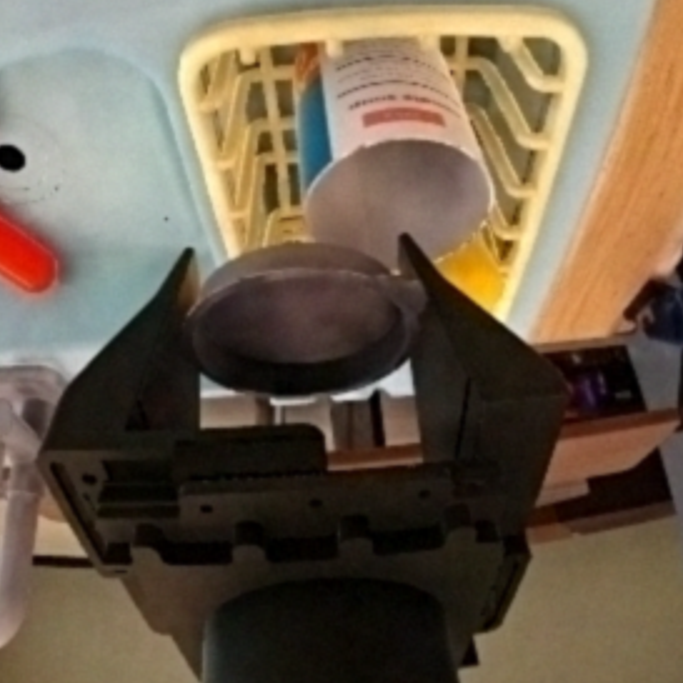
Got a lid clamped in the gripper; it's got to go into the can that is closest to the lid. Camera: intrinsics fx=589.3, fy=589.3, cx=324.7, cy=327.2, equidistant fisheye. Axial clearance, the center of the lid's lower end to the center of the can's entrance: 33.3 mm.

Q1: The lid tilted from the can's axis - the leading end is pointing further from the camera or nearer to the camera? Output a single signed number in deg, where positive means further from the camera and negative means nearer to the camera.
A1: 0.3

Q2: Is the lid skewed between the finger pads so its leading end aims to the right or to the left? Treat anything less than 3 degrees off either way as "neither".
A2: neither

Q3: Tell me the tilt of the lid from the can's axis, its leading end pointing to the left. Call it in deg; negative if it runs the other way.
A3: 0.0

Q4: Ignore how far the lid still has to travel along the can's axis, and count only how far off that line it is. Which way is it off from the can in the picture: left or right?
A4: Left

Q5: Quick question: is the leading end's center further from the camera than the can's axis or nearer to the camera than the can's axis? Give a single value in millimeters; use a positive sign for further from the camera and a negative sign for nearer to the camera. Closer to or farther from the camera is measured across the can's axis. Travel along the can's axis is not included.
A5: 0.7

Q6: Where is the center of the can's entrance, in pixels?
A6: [399, 211]

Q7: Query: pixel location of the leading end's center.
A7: [299, 310]

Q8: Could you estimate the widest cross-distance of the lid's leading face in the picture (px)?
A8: 206

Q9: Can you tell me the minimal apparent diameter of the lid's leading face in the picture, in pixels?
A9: 120

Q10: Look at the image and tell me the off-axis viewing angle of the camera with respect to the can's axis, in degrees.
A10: 46.8

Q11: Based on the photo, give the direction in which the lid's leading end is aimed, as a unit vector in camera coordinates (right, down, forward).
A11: [-0.06, -0.83, 0.55]

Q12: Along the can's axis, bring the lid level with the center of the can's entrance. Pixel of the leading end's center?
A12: [295, 225]
